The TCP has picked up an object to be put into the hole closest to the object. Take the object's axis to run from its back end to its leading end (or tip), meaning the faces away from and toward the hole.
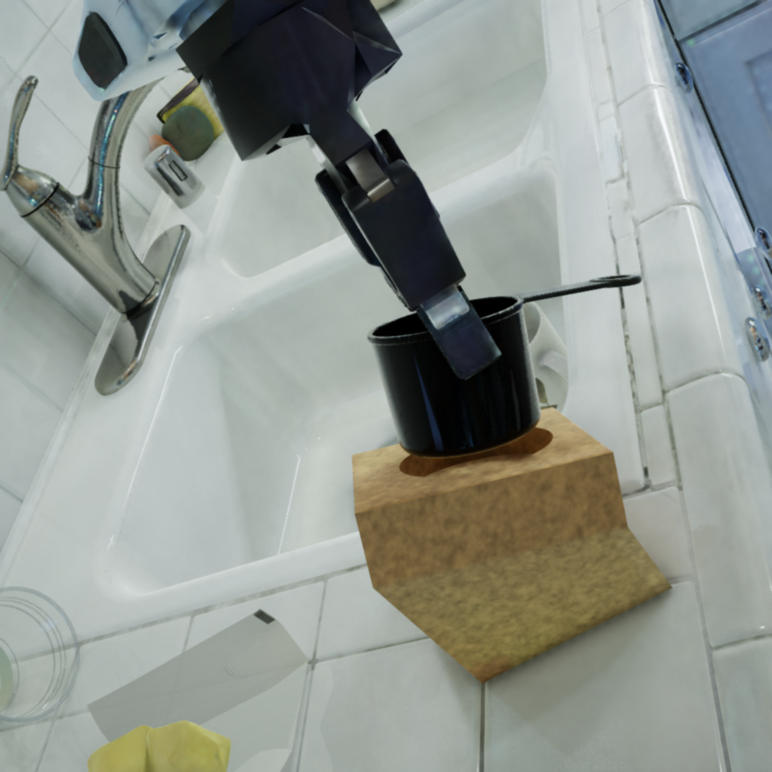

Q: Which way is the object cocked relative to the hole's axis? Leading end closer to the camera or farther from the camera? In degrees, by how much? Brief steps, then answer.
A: If it were straight, the object would be seen about 77° from end-on
It's seen about 74° from end-on
Its back end leans 77 - 74 = 3° closer to the camera, so its leading end points farther from the camera
So: Farther, 3°
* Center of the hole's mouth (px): x=475, y=450
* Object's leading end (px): x=471, y=435
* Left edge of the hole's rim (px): x=399, y=466
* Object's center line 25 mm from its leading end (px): x=460, y=387
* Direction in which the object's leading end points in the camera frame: [0.23, 0.95, 0.21]
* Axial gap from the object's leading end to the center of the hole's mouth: 8.0 mm
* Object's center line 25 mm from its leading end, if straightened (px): x=460, y=386
